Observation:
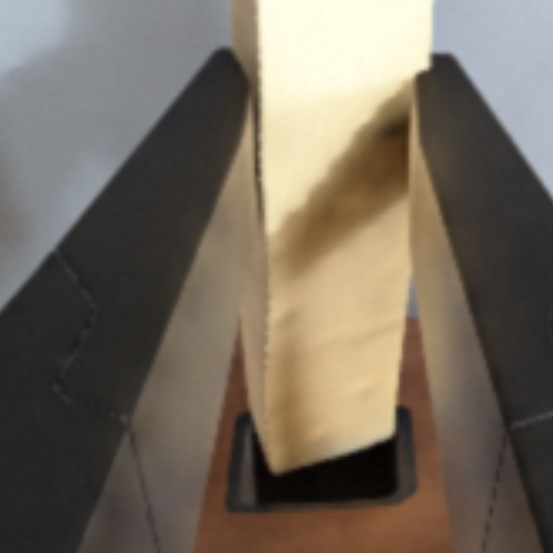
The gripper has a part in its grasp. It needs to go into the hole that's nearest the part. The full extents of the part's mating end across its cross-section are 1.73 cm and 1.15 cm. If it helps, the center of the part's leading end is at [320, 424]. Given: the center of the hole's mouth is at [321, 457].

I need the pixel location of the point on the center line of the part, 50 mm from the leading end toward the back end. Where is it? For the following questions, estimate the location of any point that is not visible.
[317, 130]
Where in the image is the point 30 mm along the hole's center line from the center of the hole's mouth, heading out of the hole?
[312, 274]
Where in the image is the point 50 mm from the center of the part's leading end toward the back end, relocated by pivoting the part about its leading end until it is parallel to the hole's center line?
[303, 84]
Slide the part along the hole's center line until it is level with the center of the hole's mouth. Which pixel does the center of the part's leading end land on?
[321, 452]
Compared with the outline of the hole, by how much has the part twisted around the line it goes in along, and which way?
Anticlockwise, 18°.
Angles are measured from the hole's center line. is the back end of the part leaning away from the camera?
no
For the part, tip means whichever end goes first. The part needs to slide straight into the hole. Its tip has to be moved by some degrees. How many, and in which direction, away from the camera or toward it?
9 degrees, toward the camera.
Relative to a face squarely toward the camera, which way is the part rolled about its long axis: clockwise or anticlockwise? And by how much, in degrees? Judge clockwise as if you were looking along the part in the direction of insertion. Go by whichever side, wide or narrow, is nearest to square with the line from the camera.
anticlockwise, 19°
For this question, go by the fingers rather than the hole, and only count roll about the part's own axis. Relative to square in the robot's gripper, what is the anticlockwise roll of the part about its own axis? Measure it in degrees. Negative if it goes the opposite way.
21
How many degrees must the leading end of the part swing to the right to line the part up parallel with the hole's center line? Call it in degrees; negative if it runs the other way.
1
